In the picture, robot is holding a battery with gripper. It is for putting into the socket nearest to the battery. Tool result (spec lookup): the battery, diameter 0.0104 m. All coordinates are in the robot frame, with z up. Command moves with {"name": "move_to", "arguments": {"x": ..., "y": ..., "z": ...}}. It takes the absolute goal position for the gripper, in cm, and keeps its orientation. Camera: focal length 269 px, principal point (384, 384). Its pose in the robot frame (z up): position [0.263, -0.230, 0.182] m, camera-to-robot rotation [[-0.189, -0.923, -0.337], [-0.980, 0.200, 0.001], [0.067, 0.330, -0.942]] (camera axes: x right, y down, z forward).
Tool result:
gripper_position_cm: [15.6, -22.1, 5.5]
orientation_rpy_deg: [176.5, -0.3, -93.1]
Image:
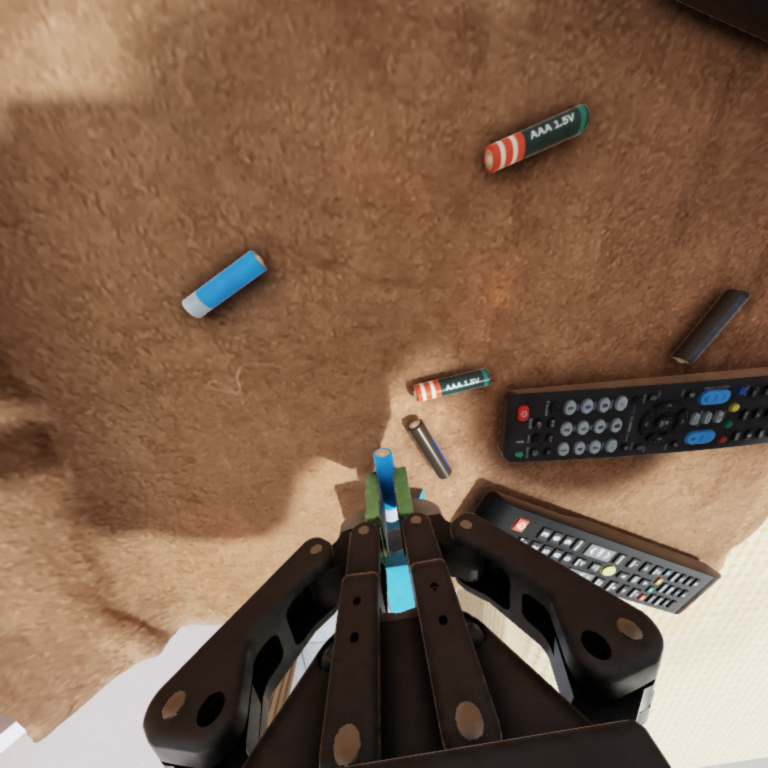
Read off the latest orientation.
[176.5, -0.3, -93.1]
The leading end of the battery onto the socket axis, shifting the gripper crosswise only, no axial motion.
{"name": "move_to", "arguments": {"x": 15.6, "y": -22.0, "z": 6.4}}
